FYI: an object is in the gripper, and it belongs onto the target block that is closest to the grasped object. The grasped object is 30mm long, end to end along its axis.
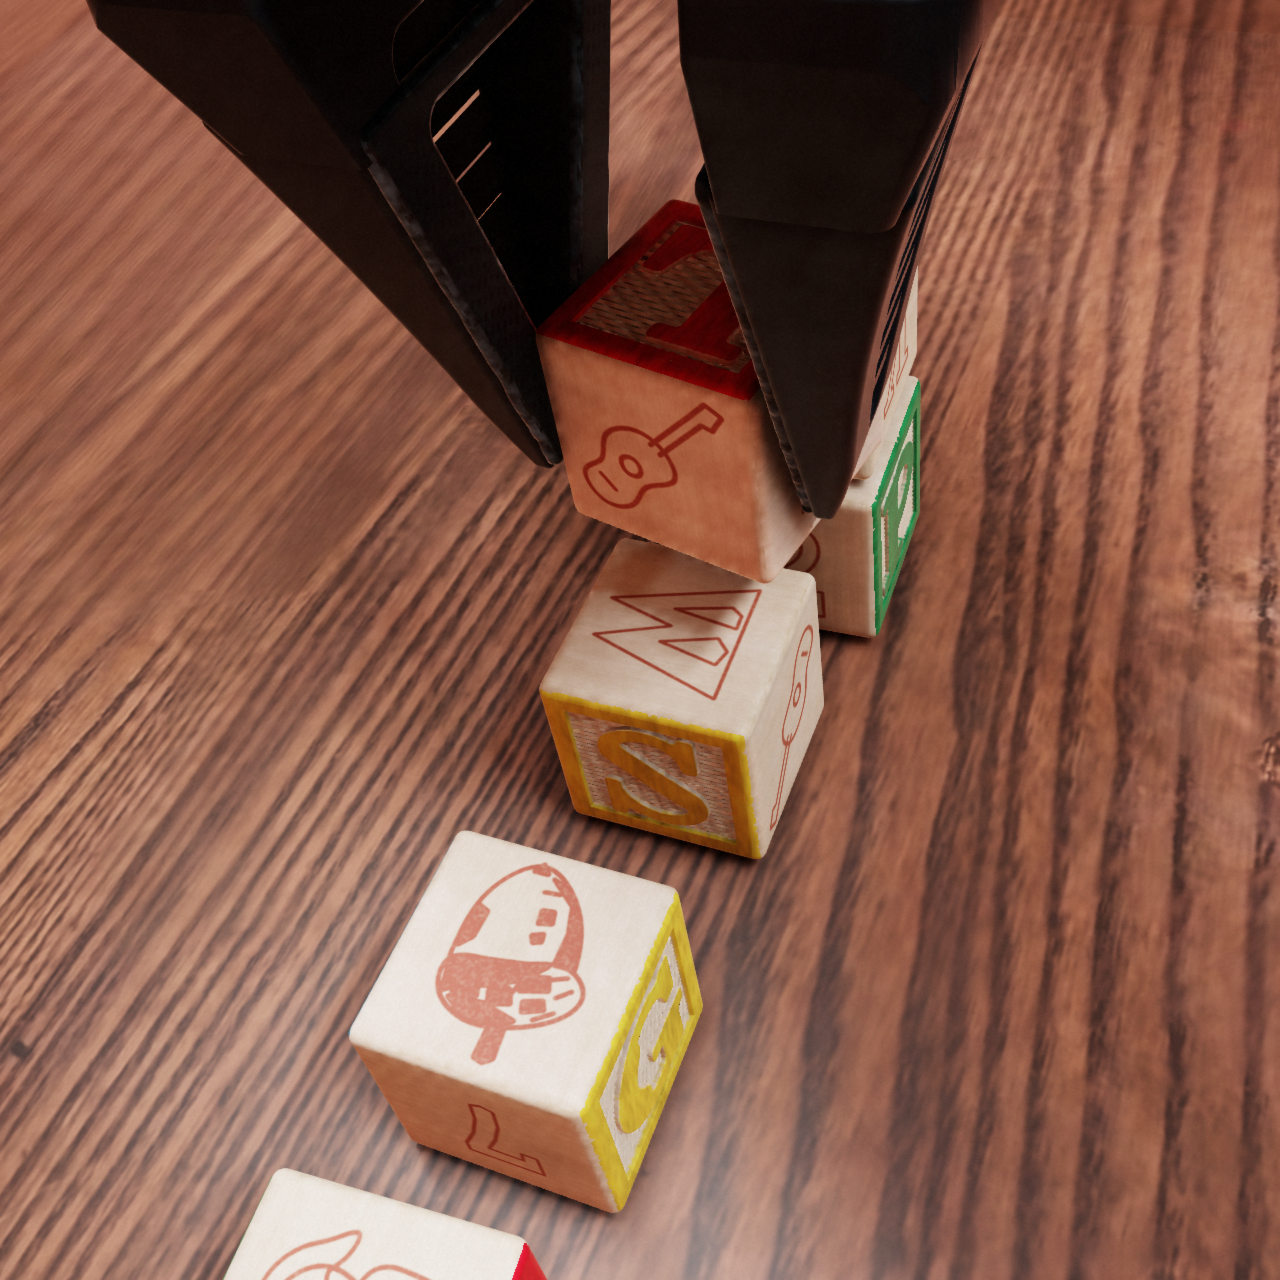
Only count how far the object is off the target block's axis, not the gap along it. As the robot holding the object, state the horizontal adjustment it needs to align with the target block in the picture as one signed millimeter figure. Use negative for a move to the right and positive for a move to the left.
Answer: +10 mm

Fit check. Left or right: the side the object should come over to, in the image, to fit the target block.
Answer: Left

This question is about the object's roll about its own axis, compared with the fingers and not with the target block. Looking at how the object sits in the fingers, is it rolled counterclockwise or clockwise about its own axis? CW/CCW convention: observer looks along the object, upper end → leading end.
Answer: clockwise

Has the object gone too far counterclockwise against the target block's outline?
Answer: No

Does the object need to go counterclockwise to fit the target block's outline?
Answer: Yes

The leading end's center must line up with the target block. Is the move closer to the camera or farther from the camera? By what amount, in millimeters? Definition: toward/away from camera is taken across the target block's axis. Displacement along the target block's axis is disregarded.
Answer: closer, 9 mm

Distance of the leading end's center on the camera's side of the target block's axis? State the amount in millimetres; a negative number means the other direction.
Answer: -9

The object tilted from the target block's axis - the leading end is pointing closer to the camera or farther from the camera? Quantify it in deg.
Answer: 0°
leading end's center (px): (730, 477)
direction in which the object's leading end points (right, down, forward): [0.14, 0.65, 0.75]
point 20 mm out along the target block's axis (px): (659, 522)
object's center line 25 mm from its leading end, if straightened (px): (710, 322)
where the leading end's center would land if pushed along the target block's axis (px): (741, 567)
